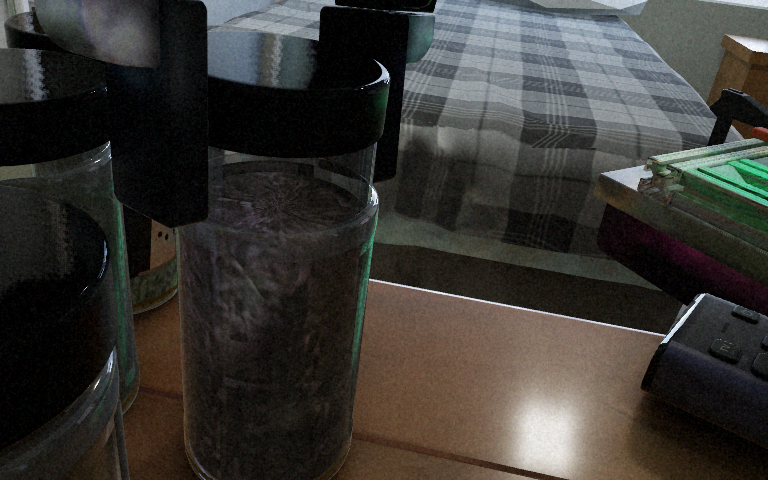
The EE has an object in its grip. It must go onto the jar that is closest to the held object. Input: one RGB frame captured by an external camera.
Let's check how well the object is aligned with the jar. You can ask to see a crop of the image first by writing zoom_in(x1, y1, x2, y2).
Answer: zoom_in(60, 0, 500, 440)
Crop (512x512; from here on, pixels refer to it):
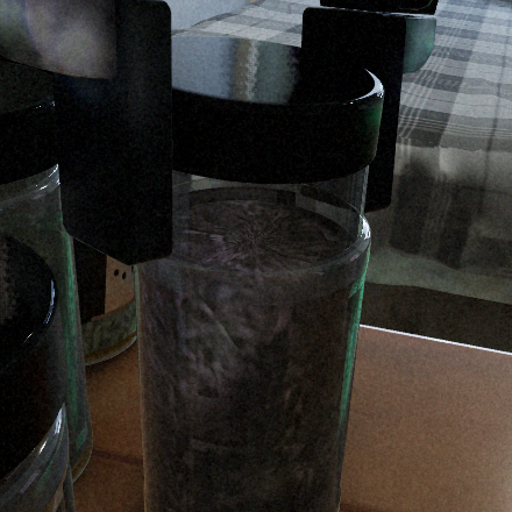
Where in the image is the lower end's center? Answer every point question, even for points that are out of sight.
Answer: (248, 135)
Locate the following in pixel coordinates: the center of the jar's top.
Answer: (254, 216)
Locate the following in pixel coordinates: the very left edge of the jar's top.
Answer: (129, 211)
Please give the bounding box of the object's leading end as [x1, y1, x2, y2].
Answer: [112, 97, 375, 185]
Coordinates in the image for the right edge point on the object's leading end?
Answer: (374, 147)
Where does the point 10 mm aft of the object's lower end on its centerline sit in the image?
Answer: (252, 78)
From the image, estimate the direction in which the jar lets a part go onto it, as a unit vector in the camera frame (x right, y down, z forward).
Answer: [-0.11, 0.87, 0.48]
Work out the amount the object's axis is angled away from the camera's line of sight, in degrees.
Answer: 71.6
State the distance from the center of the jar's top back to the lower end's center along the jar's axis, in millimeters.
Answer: 14.9
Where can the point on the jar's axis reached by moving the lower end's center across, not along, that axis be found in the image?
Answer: (256, 138)
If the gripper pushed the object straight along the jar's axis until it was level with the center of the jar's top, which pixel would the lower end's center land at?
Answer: (246, 213)
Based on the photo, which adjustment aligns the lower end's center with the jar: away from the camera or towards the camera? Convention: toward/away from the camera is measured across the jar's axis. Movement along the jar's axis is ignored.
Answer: towards
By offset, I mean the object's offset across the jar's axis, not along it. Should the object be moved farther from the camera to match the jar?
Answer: No
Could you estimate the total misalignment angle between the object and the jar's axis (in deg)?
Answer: 2.0
